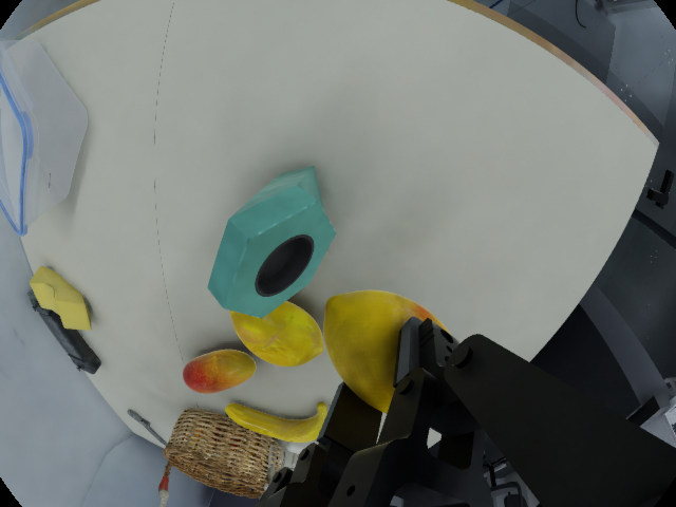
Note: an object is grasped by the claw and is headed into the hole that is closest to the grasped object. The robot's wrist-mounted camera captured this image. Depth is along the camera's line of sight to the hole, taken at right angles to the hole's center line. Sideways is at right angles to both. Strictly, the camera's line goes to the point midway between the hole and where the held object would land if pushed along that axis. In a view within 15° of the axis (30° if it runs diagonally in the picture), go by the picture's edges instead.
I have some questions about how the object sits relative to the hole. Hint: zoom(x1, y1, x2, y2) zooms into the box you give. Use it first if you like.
zoom(230, 140, 440, 350)
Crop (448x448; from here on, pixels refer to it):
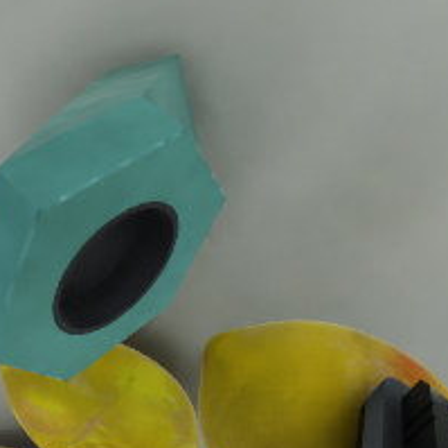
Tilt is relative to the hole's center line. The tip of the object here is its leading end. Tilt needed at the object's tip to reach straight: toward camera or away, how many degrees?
Away, 8°
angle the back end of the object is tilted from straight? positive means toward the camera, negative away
-8°
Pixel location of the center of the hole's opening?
(119, 271)
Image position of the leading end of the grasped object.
(209, 340)
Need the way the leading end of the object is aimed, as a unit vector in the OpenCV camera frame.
[-0.75, -0.62, 0.24]
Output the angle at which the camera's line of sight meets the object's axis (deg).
81°
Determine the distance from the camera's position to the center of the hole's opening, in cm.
14.3 cm
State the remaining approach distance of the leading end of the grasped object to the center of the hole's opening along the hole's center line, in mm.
28.3 mm
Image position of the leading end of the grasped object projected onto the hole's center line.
(202, 348)
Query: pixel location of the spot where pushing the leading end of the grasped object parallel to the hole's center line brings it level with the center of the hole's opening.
(124, 263)
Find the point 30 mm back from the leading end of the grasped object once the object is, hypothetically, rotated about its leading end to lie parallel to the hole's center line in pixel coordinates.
(313, 430)
